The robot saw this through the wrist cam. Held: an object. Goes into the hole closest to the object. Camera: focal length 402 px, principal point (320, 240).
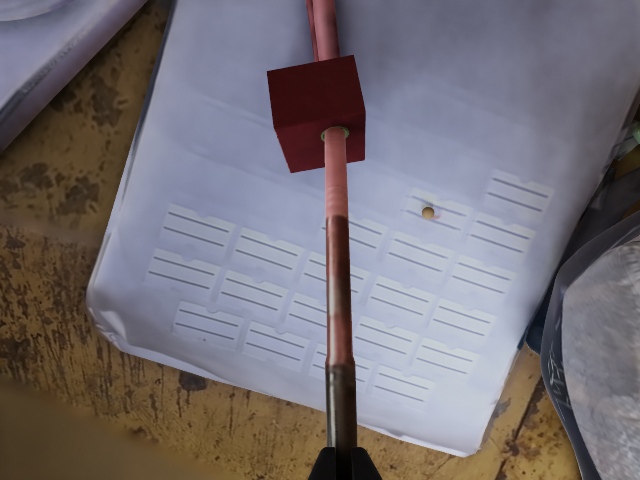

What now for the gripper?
Tilt the object's rear end 8° to the right and 2° away from the viewer, pivoting on its leading end. Move the object 4.4 mm away from the viewer. Then guide it straight in.
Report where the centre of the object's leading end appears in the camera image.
(334, 130)
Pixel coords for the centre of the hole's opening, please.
(335, 134)
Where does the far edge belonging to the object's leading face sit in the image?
(335, 136)
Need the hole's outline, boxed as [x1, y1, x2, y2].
[323, 127, 346, 141]
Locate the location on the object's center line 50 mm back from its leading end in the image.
(338, 280)
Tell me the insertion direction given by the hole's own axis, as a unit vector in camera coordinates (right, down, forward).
[-0.14, -0.94, 0.31]
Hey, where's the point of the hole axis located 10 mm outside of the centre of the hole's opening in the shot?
(339, 160)
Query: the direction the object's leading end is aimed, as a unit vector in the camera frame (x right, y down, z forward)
[-0.01, -0.94, 0.34]
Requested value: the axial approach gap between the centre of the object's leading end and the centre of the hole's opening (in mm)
1.3 mm
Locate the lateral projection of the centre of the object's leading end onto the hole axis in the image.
(335, 138)
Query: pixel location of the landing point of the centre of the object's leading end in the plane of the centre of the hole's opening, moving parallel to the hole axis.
(334, 127)
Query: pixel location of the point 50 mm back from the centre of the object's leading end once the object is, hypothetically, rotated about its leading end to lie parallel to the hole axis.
(361, 279)
